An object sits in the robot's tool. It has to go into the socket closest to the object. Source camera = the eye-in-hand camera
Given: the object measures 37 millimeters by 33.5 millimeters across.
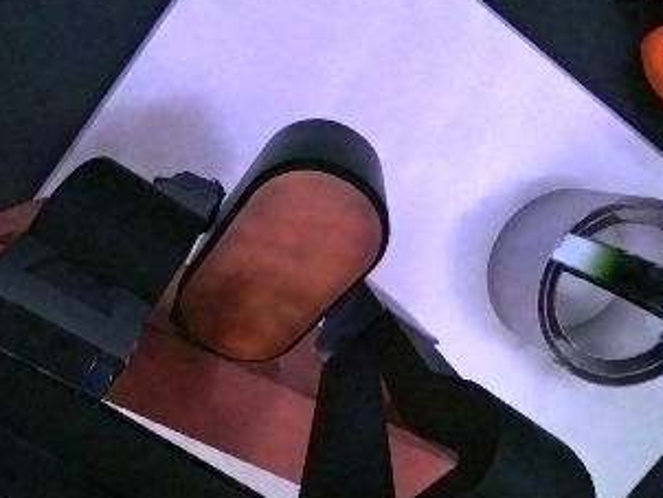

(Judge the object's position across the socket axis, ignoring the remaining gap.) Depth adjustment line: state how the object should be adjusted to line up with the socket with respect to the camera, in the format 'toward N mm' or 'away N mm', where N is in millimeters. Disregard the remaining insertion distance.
away 10.7 mm
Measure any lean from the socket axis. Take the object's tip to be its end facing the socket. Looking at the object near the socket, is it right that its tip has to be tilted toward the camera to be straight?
Yes
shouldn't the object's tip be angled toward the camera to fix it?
yes
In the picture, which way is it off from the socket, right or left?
left
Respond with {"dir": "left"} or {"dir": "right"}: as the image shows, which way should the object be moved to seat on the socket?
{"dir": "right"}
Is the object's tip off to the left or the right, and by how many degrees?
The left, 9.9°
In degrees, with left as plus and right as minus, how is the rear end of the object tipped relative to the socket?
-9.9°
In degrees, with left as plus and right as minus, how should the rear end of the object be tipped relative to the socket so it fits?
+9.9°
